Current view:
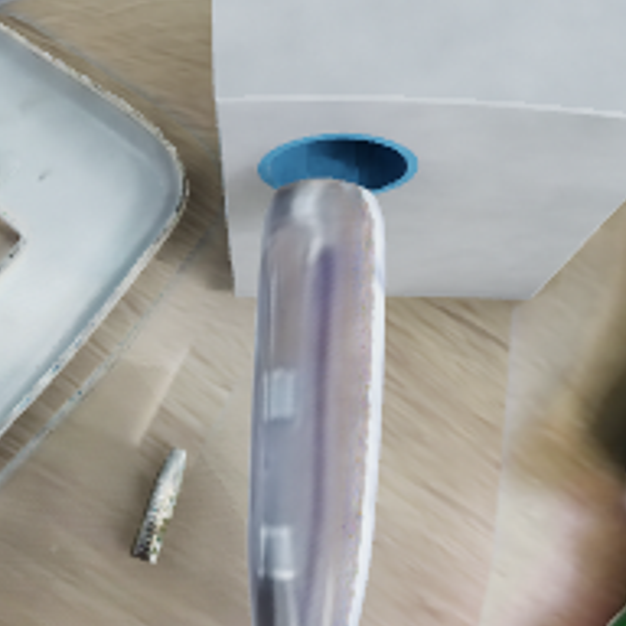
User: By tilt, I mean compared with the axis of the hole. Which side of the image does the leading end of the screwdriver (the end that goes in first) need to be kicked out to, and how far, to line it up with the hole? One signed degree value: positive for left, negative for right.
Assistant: 4°
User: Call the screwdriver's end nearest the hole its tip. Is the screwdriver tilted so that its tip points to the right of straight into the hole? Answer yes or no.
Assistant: yes
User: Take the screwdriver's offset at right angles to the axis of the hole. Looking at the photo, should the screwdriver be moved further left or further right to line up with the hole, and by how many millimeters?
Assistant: Further right, 2 mm
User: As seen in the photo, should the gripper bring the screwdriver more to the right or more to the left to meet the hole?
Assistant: It should bring it more to the right.
